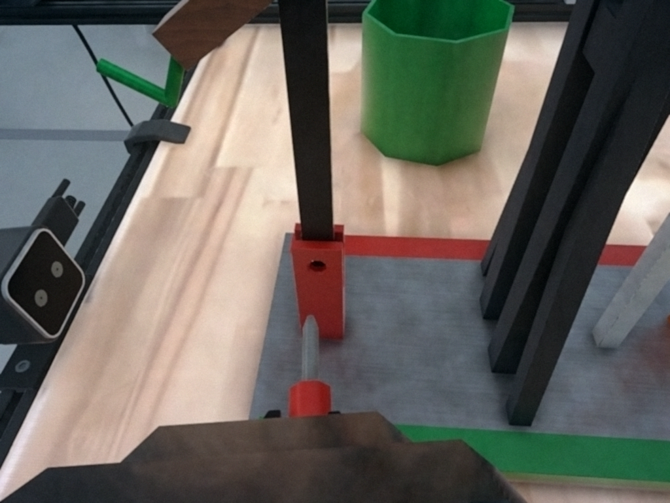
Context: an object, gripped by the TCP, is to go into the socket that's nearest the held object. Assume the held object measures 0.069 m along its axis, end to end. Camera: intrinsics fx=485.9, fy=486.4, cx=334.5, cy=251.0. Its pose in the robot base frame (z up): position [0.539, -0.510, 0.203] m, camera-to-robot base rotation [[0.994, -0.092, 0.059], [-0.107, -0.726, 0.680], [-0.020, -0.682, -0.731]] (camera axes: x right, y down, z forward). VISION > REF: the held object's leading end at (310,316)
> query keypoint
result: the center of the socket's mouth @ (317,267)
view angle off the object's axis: 51°
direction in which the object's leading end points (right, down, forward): [-0.04, -0.69, 0.72]
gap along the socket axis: 28 mm
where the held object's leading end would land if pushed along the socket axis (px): (317,263)
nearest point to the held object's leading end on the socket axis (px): (310,321)
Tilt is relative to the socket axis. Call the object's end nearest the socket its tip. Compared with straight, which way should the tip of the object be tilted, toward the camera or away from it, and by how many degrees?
Toward the camera, 4°
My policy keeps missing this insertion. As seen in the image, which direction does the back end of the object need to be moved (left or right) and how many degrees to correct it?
Left, 6 degrees
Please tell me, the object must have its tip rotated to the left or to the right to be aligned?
To the right.
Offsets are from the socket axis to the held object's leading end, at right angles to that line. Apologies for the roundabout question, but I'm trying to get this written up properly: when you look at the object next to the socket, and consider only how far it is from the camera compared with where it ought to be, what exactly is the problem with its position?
It's too close to the camera
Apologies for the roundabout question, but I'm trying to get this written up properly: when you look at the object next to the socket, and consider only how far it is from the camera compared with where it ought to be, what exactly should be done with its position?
Move it farther from the camera
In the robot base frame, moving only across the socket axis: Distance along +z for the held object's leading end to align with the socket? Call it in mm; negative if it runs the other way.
-3
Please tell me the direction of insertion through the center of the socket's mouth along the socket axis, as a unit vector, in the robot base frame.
[0.18, 0.98, 0.00]
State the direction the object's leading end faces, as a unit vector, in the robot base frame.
[0.07, 1.00, -0.06]
